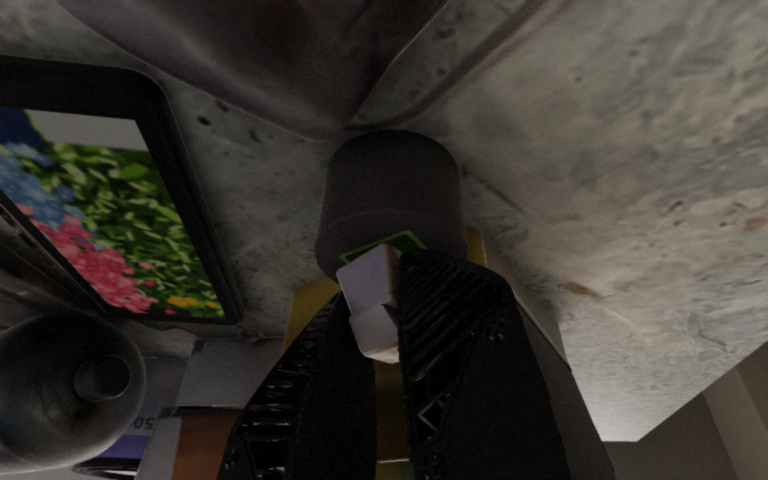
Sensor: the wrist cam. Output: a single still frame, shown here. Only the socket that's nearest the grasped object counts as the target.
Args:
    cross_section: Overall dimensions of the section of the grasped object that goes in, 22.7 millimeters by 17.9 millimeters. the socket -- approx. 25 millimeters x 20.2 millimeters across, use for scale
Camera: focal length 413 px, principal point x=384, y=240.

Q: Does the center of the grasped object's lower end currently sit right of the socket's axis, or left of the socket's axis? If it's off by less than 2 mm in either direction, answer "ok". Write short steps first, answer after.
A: Leading end at x=378, y=265, socket at x=390, y=260
Gap along the axis ≈ 4.8 mm
Pushed straight in, it lands at x=378, y=253
Its miss has a component of 12.2 px left
Scale that way ≈ 2.93 px/mm
Offset = 12.2 / 2.93 = 4.2 mm
Answer: left

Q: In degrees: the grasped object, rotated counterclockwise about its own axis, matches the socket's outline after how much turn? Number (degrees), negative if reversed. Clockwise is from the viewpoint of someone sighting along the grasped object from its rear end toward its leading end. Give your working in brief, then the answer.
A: Across its leading end, its midline runs from x=354, y=278 to x=403, y=250
Matched to the socket, that would run from x=351, y=276 to x=406, y=252
So it's rolled about 8° counterclockwise
Answer: -8

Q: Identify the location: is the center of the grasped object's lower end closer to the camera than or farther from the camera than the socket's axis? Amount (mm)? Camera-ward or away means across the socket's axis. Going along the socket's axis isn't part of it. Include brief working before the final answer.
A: Leading end at x=378, y=265, socket at x=390, y=260
Gap along the axis ≈ 4.8 mm
Pushed straight in, it lands at x=378, y=253
Its miss has a component of 6.7 px closer to the camera
Scale that way ≈ 1.64 px/mm
Offset = 6.7 / 1.64 = 4.1 mm
Answer: 4.1 mm closer

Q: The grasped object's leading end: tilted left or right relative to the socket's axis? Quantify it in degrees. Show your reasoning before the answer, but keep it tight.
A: Leading end at x=378, y=265
30 mm back along its center line: x=386, y=353
If it were straight, that would be at x=374, y=353
The difference has a component of 12.2 px right
At about 3.48 px/mm, that's 12.2 / 3.48 = 3.5 mm
Its rear end leans asin(3.5 / 30) = 7° that way, so its leading end points left
Answer: 7 degrees left

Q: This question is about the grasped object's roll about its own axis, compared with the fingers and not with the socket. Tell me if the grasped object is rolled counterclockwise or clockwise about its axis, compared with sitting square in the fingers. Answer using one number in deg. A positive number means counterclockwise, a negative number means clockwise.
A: 7

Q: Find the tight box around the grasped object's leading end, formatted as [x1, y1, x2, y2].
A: [335, 239, 420, 286]

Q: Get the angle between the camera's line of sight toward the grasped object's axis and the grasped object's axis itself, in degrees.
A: 58

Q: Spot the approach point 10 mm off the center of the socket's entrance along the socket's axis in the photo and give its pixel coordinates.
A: x=389, y=285

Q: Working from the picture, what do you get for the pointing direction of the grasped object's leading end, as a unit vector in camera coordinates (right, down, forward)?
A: [-0.09, -0.81, 0.58]
